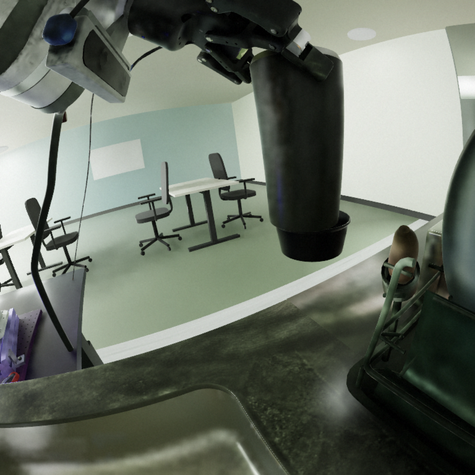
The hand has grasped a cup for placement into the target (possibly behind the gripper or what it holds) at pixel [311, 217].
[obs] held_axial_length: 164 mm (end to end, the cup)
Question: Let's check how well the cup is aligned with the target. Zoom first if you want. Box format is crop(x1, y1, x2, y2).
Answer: crop(200, 60, 450, 310)
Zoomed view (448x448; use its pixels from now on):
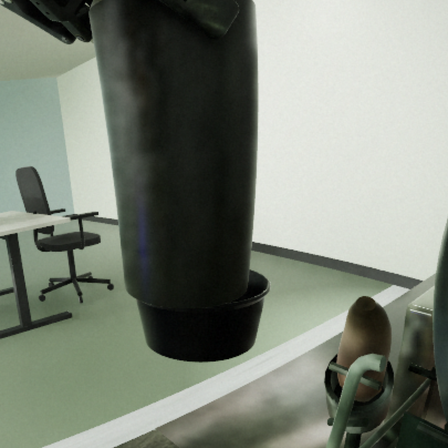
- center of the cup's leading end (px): (186, 283)
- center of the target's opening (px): (200, 282)
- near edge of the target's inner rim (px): (202, 305)
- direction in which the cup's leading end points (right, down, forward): [0.11, 0.91, 0.41]
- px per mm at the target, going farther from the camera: 0.5
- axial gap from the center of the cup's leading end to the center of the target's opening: 3.3 mm
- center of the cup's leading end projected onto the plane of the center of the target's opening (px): (186, 289)
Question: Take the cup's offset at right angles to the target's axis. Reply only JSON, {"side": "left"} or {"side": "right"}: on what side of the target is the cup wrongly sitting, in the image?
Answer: {"side": "left"}
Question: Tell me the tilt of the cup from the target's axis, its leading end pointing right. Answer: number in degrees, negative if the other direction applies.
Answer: -2
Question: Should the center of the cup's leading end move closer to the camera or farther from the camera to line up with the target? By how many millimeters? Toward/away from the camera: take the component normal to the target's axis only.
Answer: Can't tell exactly from this view: somewhere between 11.0 mm farther and 21.0 mm farther. I'd look again from closer, or from another side.
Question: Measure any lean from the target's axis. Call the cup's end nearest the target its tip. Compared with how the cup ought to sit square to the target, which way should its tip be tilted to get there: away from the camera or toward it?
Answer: Toward it
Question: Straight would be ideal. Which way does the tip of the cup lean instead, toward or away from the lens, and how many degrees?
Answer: Away from the lens, 3°
